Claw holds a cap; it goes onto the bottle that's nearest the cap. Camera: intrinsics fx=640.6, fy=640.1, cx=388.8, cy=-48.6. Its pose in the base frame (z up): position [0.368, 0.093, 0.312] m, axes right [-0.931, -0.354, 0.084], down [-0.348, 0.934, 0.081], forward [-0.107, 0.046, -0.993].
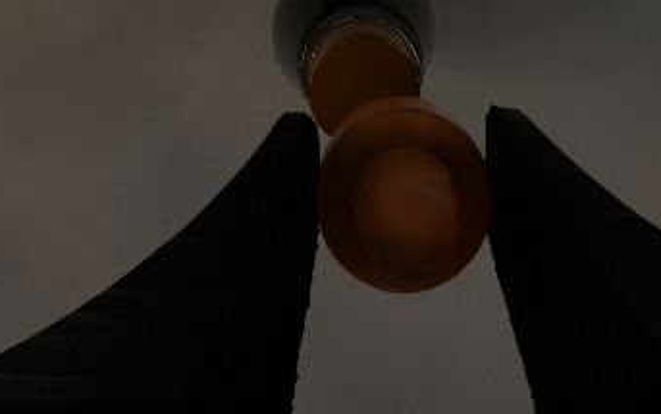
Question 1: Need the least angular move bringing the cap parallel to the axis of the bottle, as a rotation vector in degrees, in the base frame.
[-12, -9, 0]
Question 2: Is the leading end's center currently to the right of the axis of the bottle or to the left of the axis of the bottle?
right
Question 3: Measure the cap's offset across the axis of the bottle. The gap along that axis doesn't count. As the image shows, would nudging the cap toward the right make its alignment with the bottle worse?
Yes
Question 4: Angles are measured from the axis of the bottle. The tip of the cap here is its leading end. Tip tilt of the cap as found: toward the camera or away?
As found, the tip is tilted 14.5° away from the camera.
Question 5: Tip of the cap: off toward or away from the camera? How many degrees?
Away, 14.5°
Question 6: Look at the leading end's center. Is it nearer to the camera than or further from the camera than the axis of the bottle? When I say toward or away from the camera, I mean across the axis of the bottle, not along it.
further
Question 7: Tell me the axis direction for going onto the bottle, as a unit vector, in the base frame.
[0.00, 0.00, -1.00]
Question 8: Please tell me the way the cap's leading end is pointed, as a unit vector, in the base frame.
[-0.15, 0.20, -0.97]
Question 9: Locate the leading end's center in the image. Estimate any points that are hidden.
x=400, y=177
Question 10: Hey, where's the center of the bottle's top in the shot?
x=365, y=93
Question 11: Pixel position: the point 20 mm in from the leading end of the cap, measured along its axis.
x=404, y=200
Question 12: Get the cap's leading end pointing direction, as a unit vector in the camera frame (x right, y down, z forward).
[-0.02, 0.16, 0.99]
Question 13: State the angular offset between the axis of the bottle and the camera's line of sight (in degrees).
17.4
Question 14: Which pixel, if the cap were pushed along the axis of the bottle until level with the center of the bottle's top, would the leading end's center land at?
x=391, y=138
